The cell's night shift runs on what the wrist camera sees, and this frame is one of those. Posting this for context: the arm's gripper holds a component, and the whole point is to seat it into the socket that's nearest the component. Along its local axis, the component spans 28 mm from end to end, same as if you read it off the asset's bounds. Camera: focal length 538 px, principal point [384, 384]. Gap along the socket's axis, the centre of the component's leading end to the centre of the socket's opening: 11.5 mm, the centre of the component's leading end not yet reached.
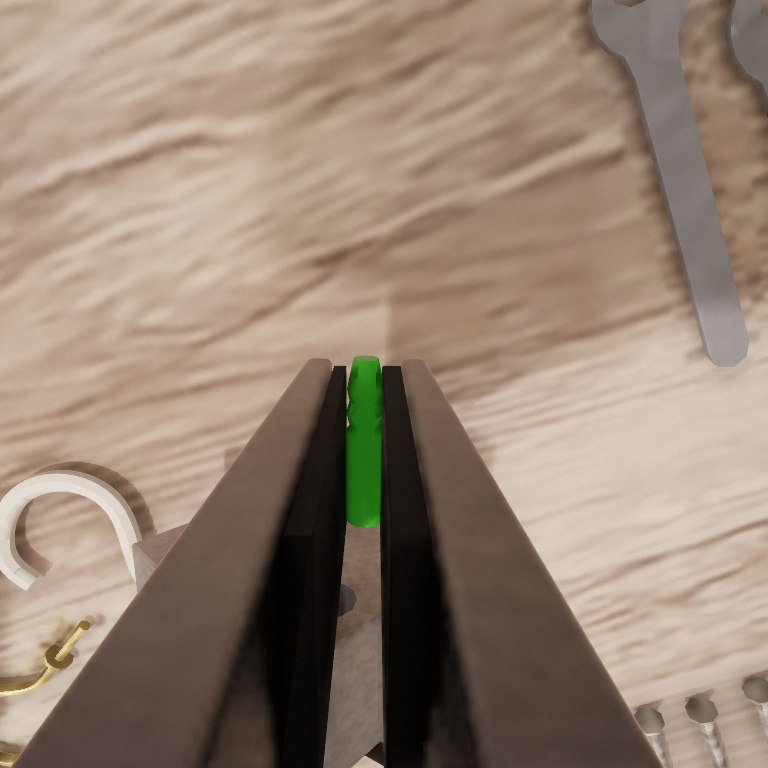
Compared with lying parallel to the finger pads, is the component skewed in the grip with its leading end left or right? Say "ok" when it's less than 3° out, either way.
ok

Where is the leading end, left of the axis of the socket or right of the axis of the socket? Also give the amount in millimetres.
6.1 mm right

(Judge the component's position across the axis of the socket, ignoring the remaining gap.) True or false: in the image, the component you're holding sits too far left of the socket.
False

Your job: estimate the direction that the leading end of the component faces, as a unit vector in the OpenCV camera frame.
[-0.01, 0.96, 0.28]

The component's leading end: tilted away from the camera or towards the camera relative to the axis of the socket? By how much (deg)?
1° away

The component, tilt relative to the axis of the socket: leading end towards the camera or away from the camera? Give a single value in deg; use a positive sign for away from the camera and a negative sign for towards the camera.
1

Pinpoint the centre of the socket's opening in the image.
[328, 599]

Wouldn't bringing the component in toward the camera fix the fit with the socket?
Yes

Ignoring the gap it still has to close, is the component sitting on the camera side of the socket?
No

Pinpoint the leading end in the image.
[365, 517]

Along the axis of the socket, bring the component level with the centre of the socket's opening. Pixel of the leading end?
[364, 576]
